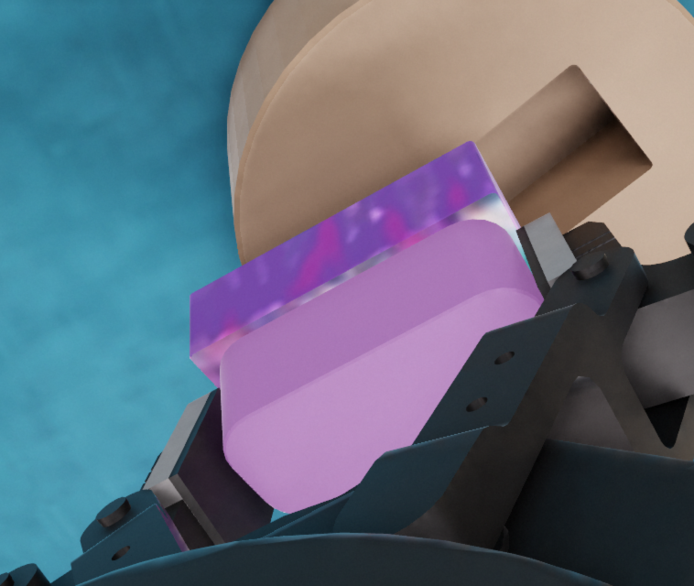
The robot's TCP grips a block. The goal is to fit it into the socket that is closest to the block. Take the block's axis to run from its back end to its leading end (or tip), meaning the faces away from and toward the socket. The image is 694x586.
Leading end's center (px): (366, 275)
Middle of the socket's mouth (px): (495, 210)
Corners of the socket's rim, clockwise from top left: (335, 255), (574, 61), (654, 165), (428, 337)
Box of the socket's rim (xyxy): [335, 61, 654, 337]
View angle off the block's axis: 36.2 degrees
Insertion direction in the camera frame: [-0.19, -0.58, 0.80]
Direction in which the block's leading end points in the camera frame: [-0.18, -0.59, 0.79]
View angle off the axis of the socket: 34.8 degrees
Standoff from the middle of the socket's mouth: 15.7 mm
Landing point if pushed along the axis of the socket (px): (354, 233)
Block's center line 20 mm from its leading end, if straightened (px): (382, 337)
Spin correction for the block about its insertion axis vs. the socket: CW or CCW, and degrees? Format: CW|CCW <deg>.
CCW 11.5
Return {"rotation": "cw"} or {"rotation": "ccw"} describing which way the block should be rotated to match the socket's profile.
{"rotation": "ccw"}
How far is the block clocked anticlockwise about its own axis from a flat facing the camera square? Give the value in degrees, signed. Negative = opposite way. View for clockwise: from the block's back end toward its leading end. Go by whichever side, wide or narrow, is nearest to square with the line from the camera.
17.5
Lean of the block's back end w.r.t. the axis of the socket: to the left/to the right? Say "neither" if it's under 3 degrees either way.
neither
